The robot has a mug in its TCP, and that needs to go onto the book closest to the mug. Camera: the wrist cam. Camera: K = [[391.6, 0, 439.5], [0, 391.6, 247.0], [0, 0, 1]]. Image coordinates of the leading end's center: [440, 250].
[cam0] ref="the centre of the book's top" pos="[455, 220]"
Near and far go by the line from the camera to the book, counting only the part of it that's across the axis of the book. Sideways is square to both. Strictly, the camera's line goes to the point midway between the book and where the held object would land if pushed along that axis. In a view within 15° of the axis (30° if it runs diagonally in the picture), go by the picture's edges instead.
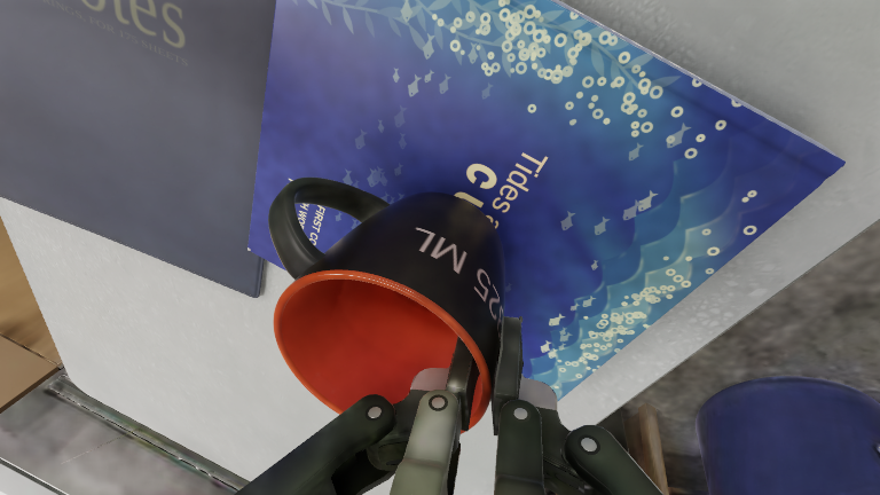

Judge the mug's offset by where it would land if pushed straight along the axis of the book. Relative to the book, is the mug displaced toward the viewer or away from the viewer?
Away from the viewer
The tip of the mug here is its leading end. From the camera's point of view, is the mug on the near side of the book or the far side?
The far side.
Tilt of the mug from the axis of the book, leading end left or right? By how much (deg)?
0.3° right
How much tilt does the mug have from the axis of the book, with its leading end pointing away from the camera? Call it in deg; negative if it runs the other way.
0.7
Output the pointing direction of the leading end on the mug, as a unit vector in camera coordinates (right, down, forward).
[0.29, -0.52, 0.80]
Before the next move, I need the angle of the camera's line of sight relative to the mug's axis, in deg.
37.0
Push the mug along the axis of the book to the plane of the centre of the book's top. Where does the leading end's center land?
[442, 245]
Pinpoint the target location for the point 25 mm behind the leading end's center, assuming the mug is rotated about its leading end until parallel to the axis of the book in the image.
[425, 276]
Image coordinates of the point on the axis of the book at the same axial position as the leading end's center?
[453, 225]
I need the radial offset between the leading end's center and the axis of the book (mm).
18.8
